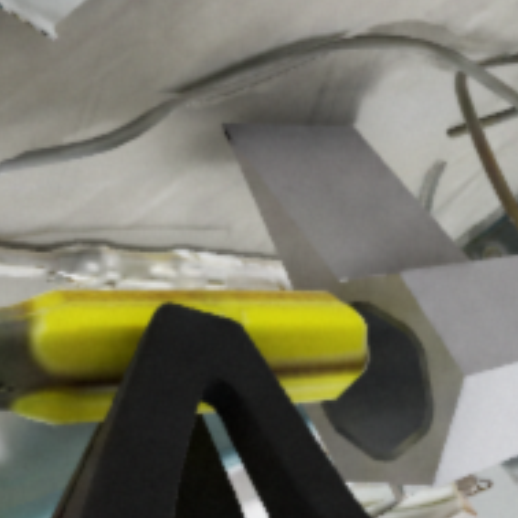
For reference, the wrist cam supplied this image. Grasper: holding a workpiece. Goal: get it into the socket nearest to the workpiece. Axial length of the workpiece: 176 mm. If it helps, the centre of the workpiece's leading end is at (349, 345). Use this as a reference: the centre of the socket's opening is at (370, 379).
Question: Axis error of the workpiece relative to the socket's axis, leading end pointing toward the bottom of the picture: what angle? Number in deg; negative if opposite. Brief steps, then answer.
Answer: Leading end at (349, 345)
50 mm back along its center line: (112, 350)
If it were straight, that would be at (128, 391)
The difference has a component of 45.3 px toward the top of the picture
At about 6.69 px/mm, that's 45.3 / 6.69 = 6.8 mm
Its rear end leans asin(6.8 / 50) = 8° that way, so its leading end points toward the bottom of the picture
So: 8

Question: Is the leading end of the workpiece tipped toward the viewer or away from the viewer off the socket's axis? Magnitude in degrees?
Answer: Toward, 4 deg

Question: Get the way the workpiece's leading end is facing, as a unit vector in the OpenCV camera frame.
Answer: [0.79, 0.12, 0.61]

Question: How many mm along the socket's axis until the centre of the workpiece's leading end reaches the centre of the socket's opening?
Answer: 3.3 mm

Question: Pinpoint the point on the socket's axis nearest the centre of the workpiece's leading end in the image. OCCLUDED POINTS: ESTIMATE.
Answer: (358, 382)

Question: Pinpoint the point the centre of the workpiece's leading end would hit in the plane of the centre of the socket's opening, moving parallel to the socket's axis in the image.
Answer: (361, 342)
